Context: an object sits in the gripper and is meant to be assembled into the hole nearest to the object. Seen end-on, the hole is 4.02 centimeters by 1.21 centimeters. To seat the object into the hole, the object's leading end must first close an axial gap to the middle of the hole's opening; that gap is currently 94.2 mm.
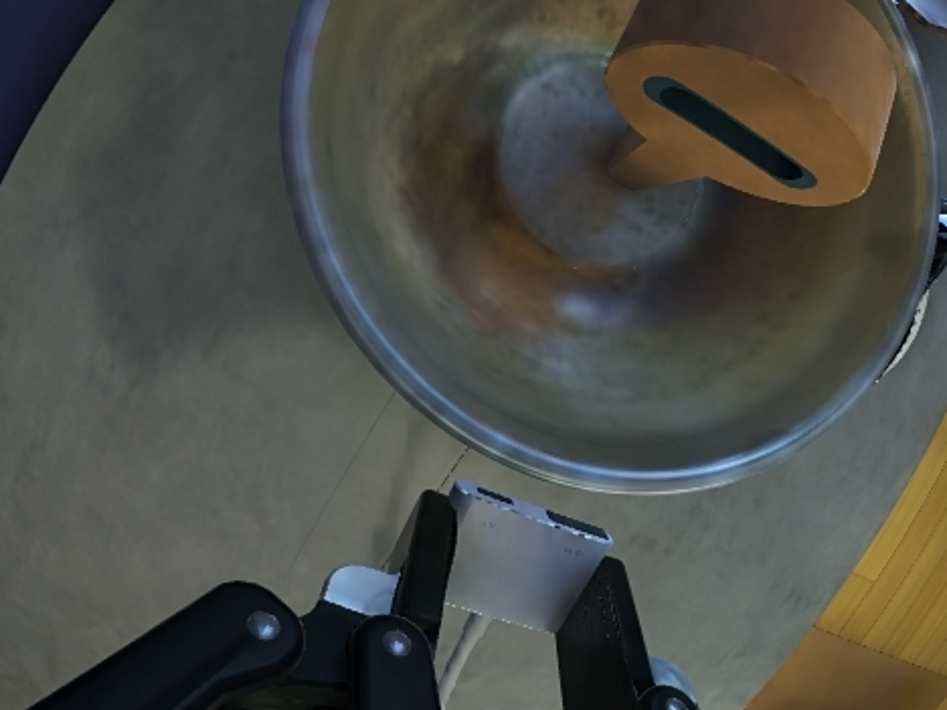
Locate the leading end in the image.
(539, 509)

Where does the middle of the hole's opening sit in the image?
(733, 135)

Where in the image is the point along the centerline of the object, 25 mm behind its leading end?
(490, 602)

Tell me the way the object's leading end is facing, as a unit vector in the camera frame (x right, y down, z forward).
[0.43, -0.90, 0.01]

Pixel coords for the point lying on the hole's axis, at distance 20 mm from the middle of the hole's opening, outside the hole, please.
(703, 209)

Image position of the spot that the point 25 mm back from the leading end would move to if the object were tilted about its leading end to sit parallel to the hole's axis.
(489, 601)

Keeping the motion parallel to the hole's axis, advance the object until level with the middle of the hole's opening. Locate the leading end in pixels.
(722, 114)

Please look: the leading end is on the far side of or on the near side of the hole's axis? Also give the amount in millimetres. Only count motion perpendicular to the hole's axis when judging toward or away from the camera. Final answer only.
7.6 mm to the near side

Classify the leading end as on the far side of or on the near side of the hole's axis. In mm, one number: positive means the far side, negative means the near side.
-7.6

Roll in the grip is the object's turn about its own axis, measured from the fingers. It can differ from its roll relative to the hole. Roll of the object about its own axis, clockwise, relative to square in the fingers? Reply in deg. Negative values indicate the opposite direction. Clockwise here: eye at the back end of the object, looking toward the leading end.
2

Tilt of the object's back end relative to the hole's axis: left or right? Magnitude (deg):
0°

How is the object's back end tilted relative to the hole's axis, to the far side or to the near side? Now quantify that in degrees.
1° to the near side

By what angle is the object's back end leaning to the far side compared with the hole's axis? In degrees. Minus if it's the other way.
-1

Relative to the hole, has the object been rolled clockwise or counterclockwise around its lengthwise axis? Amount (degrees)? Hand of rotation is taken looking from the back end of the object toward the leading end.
1° clockwise
